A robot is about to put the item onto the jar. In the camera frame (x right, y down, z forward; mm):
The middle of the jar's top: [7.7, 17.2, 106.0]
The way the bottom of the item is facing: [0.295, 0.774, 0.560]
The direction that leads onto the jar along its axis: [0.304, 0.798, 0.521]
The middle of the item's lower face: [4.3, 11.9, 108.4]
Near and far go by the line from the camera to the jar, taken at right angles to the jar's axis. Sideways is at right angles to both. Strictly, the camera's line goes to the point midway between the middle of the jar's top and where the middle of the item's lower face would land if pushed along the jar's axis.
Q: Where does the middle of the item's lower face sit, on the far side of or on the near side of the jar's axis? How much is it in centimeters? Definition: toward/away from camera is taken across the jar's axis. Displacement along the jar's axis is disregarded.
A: 0.5 cm to the far side

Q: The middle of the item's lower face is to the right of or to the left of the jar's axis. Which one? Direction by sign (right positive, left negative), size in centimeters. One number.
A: -0.1

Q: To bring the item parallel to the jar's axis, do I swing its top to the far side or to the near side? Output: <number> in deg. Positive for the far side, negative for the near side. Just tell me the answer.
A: 3
